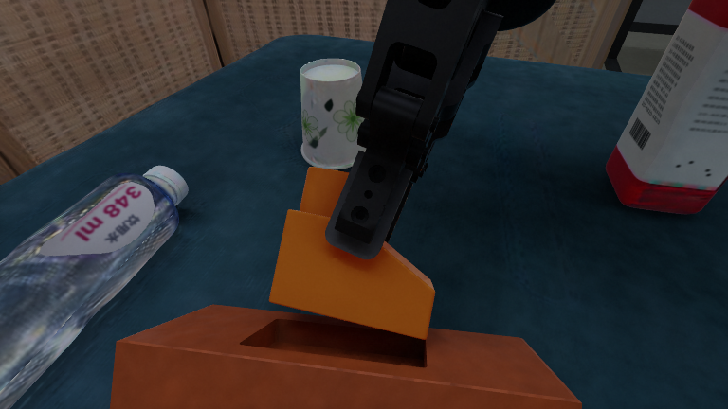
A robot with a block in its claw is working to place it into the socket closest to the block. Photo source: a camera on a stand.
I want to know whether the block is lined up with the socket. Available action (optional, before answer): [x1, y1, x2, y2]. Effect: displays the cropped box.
[130, 29, 510, 409]
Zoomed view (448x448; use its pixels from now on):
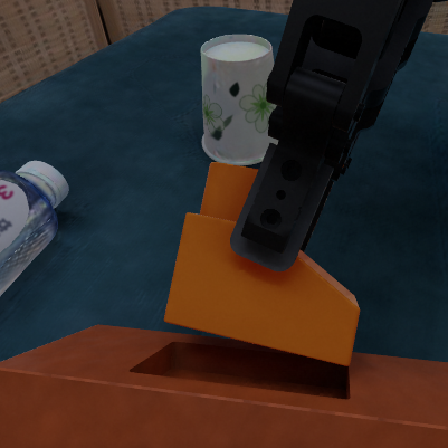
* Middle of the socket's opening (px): (247, 365)
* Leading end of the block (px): (261, 332)
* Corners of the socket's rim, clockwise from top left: (126, 371), (173, 341), (348, 360), (350, 400)
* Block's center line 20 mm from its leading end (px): (271, 278)
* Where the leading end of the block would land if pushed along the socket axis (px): (259, 352)
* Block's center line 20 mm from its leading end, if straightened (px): (264, 277)
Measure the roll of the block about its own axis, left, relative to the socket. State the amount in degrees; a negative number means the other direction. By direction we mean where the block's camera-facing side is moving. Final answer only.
-1
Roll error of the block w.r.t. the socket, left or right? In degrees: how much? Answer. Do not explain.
Right, 1°
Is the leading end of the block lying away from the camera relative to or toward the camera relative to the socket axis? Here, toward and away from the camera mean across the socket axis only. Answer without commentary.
Away
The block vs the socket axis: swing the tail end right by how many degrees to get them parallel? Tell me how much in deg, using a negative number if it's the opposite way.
-8
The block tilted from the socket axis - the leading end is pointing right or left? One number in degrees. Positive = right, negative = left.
-8
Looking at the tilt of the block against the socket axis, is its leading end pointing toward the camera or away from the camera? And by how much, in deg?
0°
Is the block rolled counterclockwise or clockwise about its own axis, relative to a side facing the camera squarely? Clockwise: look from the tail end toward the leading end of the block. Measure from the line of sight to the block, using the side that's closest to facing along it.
Clockwise
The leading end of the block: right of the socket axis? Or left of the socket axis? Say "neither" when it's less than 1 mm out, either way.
Right
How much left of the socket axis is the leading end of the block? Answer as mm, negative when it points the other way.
-4.1
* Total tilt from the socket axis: 8°
